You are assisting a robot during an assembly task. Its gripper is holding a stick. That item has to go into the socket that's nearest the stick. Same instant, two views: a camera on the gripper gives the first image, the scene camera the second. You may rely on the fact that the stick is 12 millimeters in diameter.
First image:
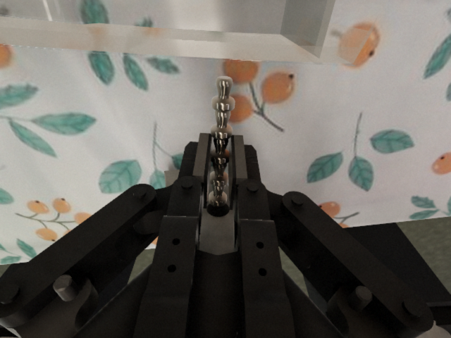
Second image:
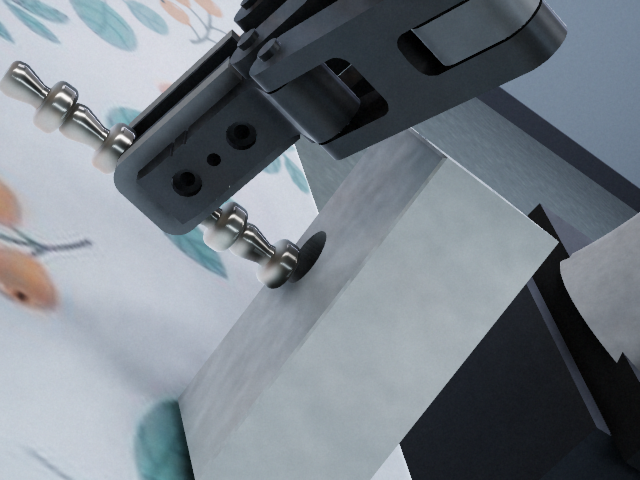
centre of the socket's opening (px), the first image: (218, 208)
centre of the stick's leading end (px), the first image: (217, 201)
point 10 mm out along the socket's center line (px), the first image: (218, 196)
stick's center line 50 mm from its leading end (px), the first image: (221, 131)
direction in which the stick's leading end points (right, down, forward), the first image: [-0.06, 0.83, 0.55]
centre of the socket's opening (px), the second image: (306, 256)
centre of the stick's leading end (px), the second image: (287, 270)
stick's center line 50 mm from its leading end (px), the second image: (114, 148)
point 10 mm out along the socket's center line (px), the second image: (273, 233)
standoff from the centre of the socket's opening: 1.4 mm
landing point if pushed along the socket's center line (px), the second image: (292, 273)
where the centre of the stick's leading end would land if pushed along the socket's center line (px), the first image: (217, 203)
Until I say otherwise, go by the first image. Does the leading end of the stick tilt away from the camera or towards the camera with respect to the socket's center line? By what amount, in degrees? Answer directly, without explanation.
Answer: 0°
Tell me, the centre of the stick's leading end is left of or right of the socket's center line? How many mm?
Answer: left, 0.6 mm
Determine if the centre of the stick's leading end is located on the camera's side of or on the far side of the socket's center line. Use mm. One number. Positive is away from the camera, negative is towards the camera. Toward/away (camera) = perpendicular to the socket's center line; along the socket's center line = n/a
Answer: 5.3
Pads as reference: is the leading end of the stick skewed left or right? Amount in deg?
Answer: 0°
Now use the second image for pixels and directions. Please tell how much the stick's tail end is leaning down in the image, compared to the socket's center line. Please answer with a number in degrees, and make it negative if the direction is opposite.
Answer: -1
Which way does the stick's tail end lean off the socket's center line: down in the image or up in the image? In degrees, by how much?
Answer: up, 1°
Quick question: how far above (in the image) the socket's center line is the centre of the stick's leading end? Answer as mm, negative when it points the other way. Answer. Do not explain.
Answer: -5.1
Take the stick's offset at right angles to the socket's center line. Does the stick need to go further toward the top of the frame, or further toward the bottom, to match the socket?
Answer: Further toward the top
